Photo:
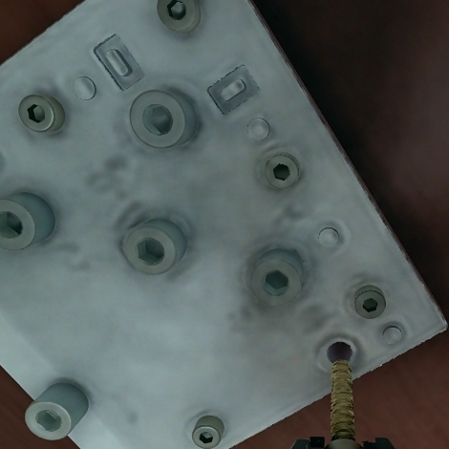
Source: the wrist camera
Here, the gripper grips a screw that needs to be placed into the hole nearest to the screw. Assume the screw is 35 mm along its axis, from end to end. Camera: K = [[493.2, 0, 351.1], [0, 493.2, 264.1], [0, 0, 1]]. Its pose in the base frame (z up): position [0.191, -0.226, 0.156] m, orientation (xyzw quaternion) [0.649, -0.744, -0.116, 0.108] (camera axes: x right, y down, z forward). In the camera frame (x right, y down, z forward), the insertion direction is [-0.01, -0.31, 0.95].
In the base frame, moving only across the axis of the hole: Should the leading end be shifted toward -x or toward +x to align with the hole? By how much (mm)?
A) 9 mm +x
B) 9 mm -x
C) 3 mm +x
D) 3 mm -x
D
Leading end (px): [341, 365]
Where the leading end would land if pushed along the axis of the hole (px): [341, 342]
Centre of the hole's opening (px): [339, 353]

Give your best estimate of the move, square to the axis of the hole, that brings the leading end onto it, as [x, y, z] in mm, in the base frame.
[-3.1, 1.0, 0.0]

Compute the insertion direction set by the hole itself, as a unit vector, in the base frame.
[0.00, 0.00, -1.00]
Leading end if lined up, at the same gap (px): [339, 377]

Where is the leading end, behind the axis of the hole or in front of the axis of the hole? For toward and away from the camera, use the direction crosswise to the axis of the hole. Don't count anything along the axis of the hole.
In front

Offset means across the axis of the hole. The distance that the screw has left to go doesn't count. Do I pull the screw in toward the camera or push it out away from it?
Push it out away from the camera, 3 mm.

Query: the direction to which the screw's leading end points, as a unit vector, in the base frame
[0.07, 0.01, -1.00]
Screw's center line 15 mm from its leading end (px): [342, 404]

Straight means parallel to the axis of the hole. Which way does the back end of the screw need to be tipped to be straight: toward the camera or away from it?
The back end needs to be tipped toward the camera.

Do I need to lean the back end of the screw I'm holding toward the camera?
Yes.

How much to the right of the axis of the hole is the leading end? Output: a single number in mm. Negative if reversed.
0
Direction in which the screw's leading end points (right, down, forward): [-0.03, -0.38, 0.93]

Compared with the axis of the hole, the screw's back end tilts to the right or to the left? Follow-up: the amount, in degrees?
1 degree right
